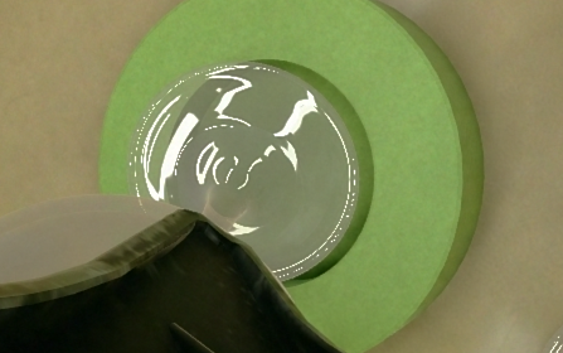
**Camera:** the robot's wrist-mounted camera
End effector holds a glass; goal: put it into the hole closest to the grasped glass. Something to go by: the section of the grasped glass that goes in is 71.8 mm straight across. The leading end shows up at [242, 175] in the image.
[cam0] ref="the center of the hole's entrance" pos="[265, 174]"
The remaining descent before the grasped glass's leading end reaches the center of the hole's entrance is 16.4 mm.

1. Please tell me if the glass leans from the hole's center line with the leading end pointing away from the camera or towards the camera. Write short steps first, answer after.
Leading end at [242, 175]
30 mm back along its center line: [223, 208]
If it were straight, that would be at [195, 180]
The difference has a component of 21.3 px towards the camera
At about 3.17 px/mm, that's 21.3 / 3.17 = 6.7 mm
Its rear end leans asin(6.7 / 30) = 13° that way, so its leading end points away from the camera
So: Away

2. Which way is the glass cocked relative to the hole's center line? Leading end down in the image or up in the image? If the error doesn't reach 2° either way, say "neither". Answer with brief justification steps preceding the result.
Leading end at [242, 175]
30 mm back along its center line: [223, 208]
If it were straight, that would be at [195, 180]
The difference has a component of 30.4 px down in the image
At about 3.59 px/mm, that's 30.4 / 3.59 = 8.5 mm
Its rear end leans asin(8.5 / 30) = 16° that way, so its leading end points up in the image
So: Up

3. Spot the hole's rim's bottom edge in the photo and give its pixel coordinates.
[278, 288]

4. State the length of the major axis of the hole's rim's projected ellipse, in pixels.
230

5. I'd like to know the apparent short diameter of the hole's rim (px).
207

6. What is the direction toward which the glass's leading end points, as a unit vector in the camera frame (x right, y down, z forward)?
[0.13, -0.30, 0.95]

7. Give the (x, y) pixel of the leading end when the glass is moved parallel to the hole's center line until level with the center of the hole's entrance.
[265, 172]
